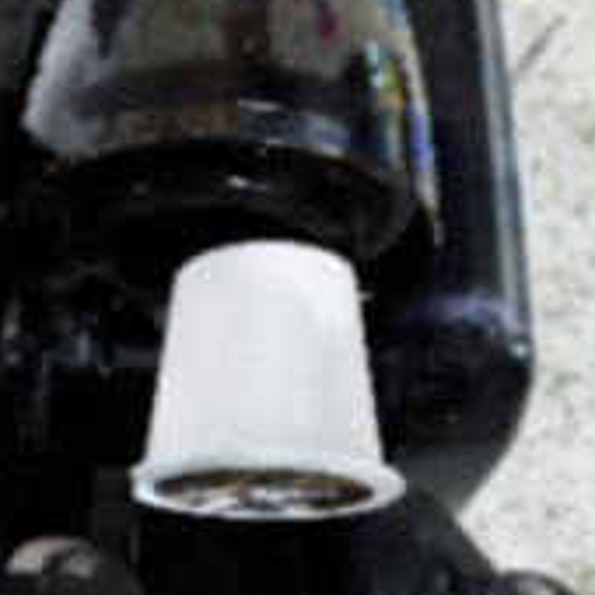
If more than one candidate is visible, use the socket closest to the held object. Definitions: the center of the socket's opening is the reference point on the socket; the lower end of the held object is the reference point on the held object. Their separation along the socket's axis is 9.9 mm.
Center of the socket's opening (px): (208, 258)
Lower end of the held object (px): (263, 284)
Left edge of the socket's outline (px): (102, 256)
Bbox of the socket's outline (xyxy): [102, 205, 318, 300]
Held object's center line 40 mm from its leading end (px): (261, 477)
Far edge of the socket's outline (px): (210, 300)
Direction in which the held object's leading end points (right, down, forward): [0.05, -0.96, 0.27]
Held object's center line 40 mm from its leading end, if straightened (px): (257, 478)
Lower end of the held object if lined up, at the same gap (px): (207, 301)

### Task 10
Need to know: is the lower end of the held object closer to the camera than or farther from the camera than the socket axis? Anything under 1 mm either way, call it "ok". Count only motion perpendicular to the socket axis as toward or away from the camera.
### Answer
Closer

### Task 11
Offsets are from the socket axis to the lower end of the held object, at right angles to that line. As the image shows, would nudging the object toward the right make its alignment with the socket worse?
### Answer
Yes

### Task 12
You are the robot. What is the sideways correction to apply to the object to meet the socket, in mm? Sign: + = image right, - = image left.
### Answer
-11.6 mm
